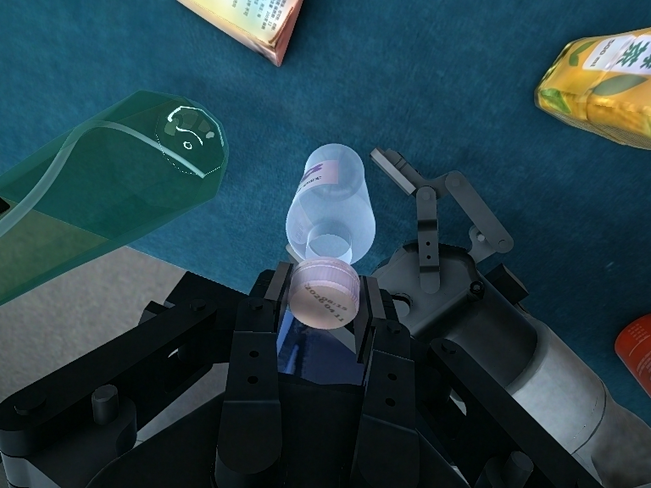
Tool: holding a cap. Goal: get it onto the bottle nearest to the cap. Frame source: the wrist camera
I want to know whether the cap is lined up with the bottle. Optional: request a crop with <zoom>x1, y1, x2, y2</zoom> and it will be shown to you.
<zoom>270, 200, 380, 310</zoom>
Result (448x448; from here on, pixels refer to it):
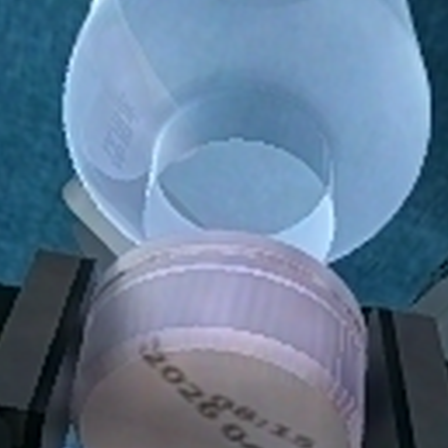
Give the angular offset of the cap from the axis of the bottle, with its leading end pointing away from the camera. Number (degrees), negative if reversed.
-10.7
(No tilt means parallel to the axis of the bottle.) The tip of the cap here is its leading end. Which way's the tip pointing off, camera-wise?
Toward the camera.
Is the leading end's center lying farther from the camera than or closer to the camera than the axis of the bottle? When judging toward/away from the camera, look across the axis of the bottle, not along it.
farther
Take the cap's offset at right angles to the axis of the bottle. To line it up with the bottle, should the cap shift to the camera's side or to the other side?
the camera's side
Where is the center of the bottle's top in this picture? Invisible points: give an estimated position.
[238, 223]
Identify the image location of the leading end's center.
[226, 332]
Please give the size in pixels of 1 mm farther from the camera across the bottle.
6.5
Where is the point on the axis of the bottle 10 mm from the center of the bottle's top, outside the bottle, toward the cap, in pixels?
[234, 264]
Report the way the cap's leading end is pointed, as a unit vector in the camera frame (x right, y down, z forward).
[0.10, -0.63, 0.77]
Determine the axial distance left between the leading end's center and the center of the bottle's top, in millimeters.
22
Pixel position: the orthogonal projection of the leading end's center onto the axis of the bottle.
[228, 320]
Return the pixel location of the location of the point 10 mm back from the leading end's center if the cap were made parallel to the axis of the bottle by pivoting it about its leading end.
[220, 383]
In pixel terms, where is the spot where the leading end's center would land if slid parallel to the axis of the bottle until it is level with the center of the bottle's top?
[236, 234]
